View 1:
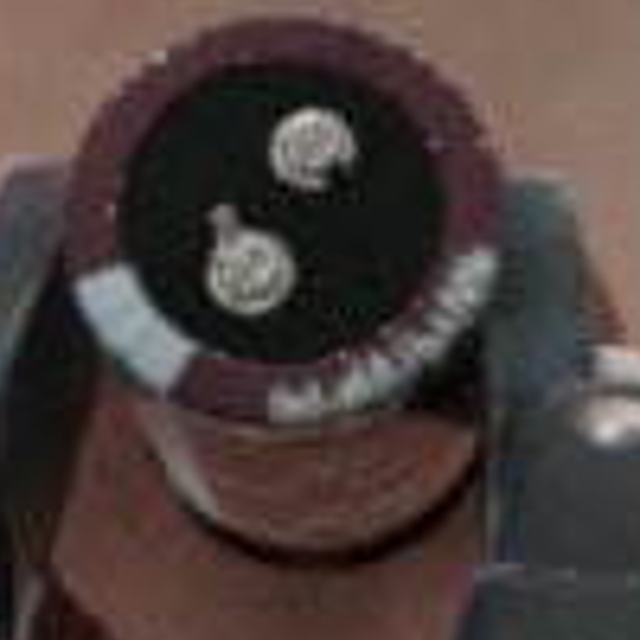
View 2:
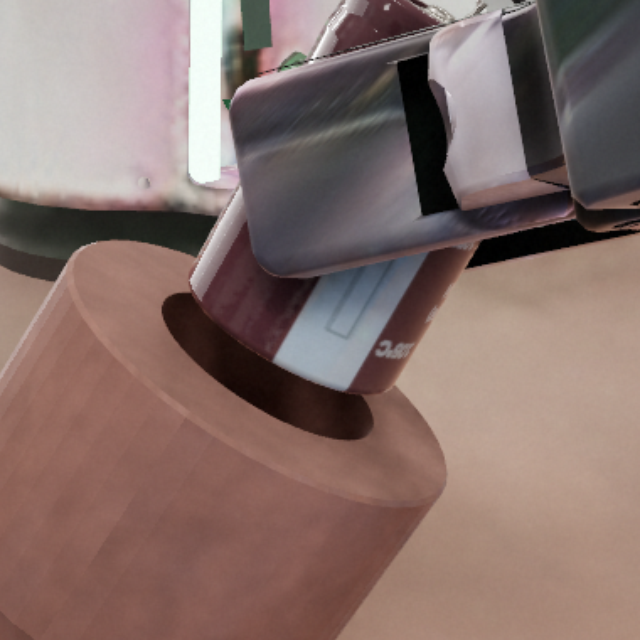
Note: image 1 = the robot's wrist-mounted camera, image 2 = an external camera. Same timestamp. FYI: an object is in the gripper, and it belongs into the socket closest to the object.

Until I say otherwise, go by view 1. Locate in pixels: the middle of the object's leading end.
[315, 385]
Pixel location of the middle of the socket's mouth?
[318, 398]
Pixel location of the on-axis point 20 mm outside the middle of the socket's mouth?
[308, 348]
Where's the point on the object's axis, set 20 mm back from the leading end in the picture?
[302, 318]
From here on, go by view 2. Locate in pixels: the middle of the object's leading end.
[290, 333]
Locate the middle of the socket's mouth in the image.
[271, 364]
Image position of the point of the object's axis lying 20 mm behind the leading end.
[365, 204]
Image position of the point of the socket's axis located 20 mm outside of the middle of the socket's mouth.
[352, 242]
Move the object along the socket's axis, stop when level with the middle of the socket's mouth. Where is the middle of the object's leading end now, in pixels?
[270, 363]
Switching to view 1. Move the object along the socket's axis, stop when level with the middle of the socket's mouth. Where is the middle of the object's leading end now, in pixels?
[318, 397]
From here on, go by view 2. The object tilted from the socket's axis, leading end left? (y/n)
No
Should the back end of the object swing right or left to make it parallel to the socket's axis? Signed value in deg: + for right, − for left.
3.5
